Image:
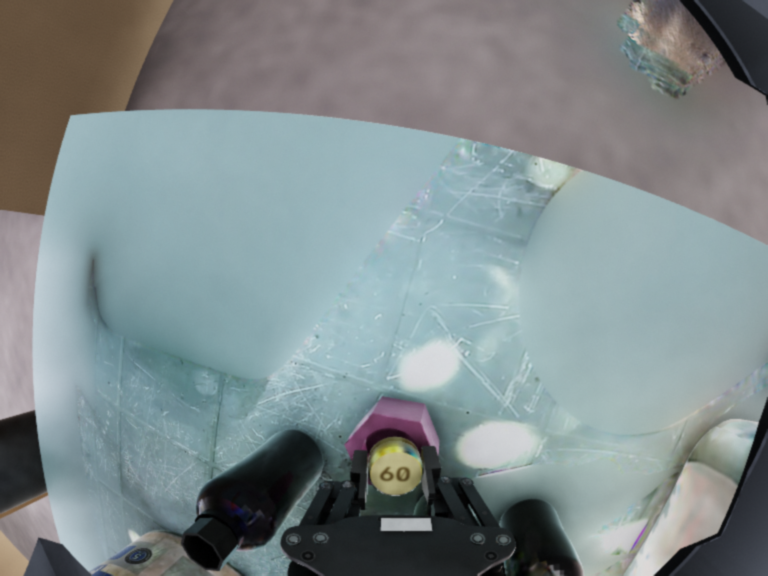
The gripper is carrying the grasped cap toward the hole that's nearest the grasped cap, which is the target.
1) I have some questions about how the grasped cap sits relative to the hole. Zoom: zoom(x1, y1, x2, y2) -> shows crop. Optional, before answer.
zoom(330, 400, 470, 540)
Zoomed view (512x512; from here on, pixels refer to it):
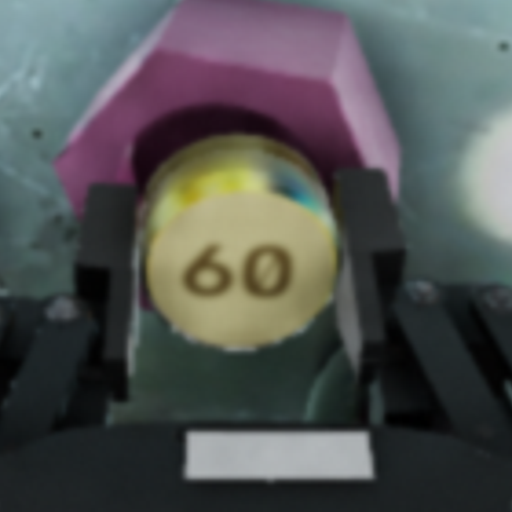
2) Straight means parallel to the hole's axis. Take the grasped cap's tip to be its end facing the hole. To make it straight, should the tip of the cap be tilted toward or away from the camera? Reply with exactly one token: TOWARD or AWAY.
TOWARD
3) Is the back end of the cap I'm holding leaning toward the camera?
Yes.
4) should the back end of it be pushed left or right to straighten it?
left
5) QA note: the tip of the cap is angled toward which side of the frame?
Left
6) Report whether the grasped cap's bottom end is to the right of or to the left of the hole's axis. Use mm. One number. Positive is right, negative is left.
3.0
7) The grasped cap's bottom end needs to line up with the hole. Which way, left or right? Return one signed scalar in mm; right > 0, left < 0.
-3.0
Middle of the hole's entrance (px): (219, 200)
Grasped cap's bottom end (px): (235, 216)
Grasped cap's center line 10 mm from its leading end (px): (237, 247)
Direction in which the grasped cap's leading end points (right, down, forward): [-0.01, -0.01, 1.00]
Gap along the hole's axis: 5.5 mm
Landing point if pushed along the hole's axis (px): (240, 201)
